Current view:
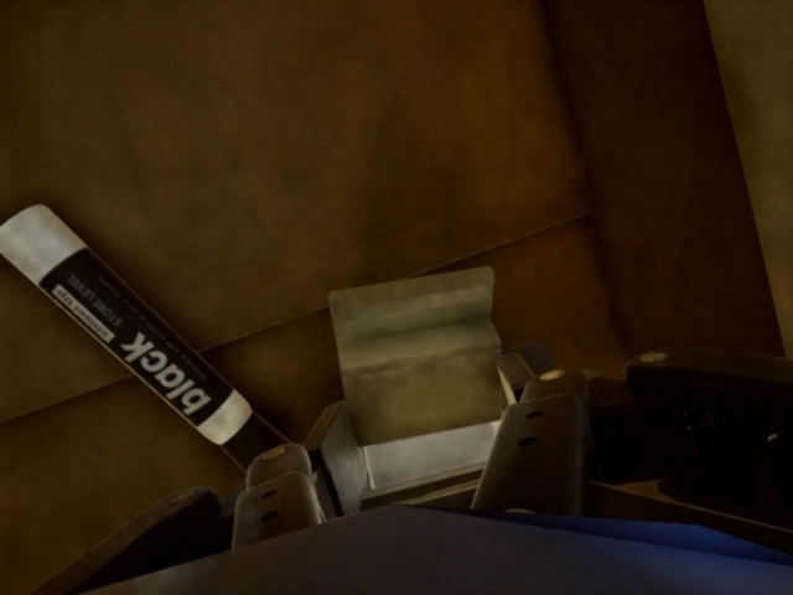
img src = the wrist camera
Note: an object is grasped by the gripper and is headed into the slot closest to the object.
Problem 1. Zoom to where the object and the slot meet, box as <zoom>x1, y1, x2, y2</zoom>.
<zoom>240, 235, 600, 595</zoom>
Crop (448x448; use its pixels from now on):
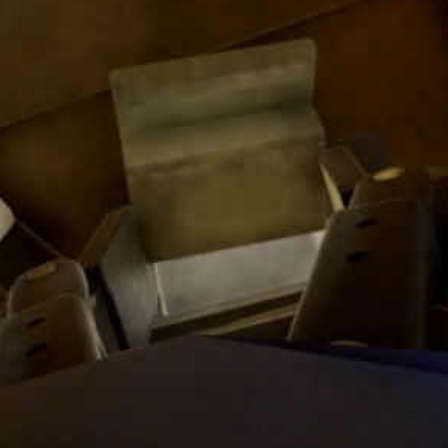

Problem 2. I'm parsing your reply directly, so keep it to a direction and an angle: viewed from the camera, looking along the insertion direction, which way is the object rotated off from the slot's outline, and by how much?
clockwise 2°

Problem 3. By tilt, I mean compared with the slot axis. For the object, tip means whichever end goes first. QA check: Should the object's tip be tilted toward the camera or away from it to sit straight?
The tip should be tilted 13° away from the camera.

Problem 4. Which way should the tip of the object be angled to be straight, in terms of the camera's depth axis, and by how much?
Away from the camera, 13°

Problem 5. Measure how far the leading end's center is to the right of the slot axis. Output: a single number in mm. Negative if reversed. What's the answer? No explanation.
-4.2

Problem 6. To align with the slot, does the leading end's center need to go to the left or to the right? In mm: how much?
Right, 4.2 mm

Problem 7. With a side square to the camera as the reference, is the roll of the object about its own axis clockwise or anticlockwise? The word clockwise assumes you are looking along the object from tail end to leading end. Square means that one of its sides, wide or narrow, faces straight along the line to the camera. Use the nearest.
Anticlockwise

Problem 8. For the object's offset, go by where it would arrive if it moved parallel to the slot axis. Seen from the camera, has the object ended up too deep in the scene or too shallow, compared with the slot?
Too deep

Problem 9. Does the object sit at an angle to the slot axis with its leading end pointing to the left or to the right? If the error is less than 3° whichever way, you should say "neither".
neither
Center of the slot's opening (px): (244, 252)
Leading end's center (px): (226, 215)
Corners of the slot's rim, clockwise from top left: (147, 234), (317, 193), (346, 270), (164, 317)
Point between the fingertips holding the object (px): (236, 217)
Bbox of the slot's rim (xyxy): [147, 193, 346, 317]
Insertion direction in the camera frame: [0.05, 0.58, 0.82]
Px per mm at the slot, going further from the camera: 4.0
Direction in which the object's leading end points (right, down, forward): [0.05, 0.75, 0.66]
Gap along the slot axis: 9.3 mm
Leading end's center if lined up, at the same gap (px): (244, 237)
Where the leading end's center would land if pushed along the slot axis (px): (227, 230)
